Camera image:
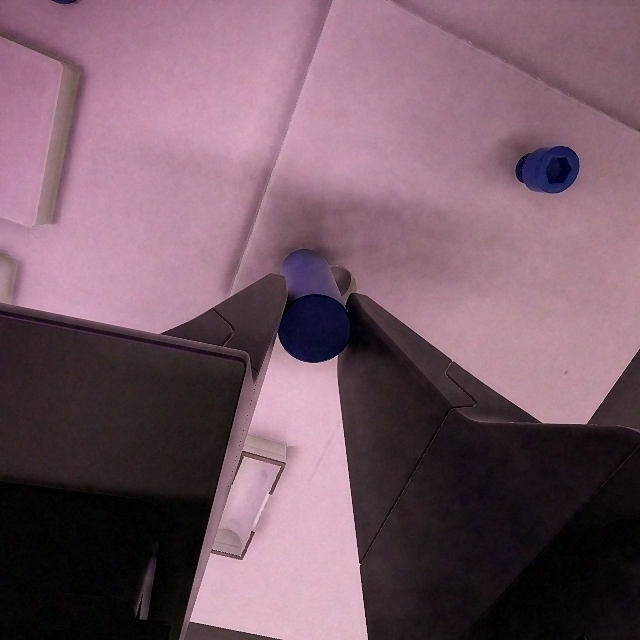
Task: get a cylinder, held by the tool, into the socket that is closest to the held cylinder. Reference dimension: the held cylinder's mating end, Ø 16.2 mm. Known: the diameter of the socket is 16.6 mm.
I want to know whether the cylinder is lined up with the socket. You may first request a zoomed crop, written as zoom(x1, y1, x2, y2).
zoom(250, 190, 410, 350)
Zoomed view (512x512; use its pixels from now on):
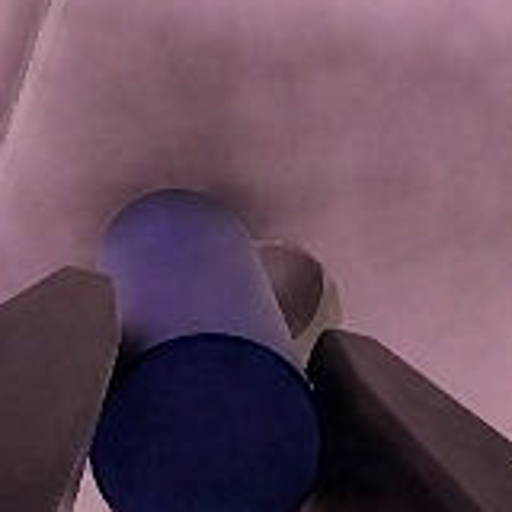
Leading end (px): [176, 266]
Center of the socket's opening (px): [262, 319]
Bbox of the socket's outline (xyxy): [183, 241, 340, 393]
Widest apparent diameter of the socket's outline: 159 px
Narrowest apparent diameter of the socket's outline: 150 px
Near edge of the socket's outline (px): [244, 243]
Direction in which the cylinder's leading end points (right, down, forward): [-0.07, -0.35, 0.94]
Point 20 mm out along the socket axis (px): [282, 380]
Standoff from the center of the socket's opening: 2.3 mm
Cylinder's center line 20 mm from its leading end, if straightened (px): [184, 322]
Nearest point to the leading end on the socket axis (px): [264, 325]
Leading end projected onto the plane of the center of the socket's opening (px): [175, 261]
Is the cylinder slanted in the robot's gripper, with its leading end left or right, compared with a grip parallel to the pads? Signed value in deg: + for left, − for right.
-2
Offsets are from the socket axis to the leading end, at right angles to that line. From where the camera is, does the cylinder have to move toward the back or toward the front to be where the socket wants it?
back
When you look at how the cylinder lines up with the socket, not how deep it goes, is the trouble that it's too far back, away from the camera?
No
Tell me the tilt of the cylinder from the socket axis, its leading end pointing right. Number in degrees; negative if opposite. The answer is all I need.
0
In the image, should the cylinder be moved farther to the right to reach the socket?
Yes
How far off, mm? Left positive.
7.3 mm
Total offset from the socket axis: 11.1 mm
